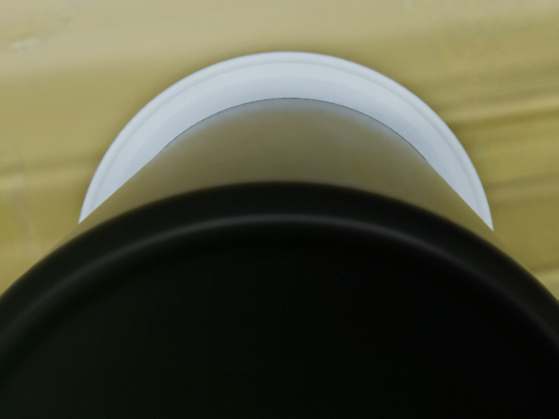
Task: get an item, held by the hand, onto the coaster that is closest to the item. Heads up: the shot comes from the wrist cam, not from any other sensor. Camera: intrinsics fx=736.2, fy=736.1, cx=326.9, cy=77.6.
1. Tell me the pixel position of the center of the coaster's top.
[287, 262]
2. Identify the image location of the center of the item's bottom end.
[289, 274]
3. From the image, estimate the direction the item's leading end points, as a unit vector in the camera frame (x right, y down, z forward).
[-0.04, -0.06, 1.00]
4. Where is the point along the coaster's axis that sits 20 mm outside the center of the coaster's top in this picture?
[286, 288]
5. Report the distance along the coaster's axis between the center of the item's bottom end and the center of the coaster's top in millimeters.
Can't tell exactly when looking along the axis: probably 0 to 19 mm. A side view would help.
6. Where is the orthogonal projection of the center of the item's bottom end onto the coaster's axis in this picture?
[287, 266]
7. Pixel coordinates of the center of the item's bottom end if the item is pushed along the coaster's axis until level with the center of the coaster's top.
[289, 270]
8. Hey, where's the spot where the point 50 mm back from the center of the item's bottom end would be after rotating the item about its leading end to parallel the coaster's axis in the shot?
[286, 361]
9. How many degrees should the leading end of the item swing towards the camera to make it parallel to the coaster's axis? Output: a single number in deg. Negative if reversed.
-3
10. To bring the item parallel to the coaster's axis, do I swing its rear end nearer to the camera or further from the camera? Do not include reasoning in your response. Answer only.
nearer
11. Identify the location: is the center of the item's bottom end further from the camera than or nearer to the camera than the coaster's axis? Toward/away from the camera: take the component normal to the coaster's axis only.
further
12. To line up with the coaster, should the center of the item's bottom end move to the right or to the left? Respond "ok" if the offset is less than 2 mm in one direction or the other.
ok
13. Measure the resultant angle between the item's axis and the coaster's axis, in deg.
3°
